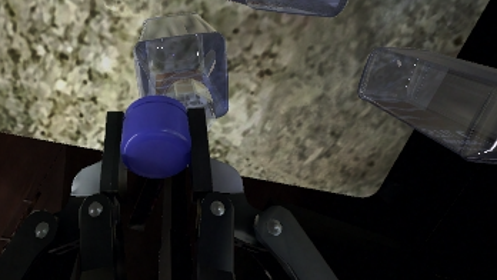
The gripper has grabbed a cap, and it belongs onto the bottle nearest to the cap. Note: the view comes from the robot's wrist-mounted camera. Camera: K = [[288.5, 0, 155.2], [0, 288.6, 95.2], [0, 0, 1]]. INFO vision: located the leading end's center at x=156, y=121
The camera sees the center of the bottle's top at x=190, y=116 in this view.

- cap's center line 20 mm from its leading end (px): x=156, y=153
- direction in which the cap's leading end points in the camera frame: [0.00, -0.60, 0.80]
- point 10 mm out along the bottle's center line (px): x=192, y=125
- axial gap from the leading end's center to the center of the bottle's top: 0.005 m
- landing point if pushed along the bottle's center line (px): x=156, y=117
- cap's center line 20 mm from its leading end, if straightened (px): x=156, y=143

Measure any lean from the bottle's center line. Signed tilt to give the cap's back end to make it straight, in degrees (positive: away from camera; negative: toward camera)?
-16°

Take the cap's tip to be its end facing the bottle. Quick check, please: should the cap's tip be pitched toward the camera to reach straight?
No

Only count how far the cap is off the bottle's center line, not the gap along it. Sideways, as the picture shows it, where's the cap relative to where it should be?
Too far left

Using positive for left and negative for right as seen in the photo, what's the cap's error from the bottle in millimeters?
+16 mm
